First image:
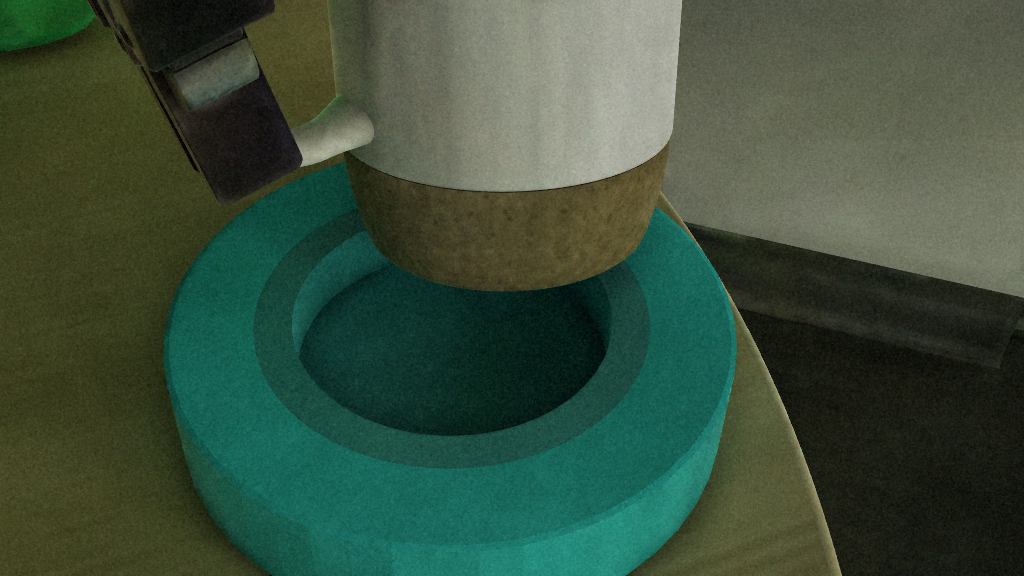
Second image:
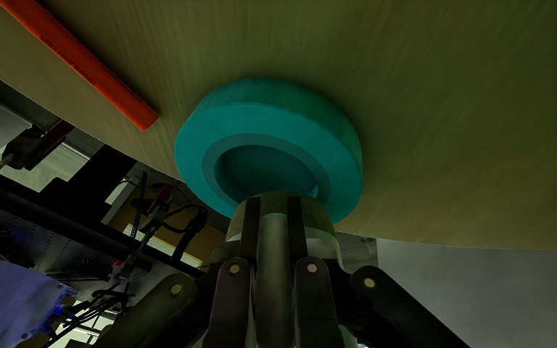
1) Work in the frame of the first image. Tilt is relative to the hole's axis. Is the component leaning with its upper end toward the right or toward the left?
Its upper end is leaning toward the left.
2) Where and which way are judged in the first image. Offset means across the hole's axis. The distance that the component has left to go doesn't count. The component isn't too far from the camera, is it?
Yes, it is.
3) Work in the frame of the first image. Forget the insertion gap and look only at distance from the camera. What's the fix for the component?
Move it toward the camera.
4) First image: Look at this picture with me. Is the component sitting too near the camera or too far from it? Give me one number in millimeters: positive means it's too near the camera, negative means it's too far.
-23.7 mm
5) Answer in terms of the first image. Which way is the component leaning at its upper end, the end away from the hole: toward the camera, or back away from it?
Back away from it
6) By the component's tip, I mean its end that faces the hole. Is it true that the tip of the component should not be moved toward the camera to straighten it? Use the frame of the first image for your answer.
Yes
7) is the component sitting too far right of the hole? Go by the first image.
yes
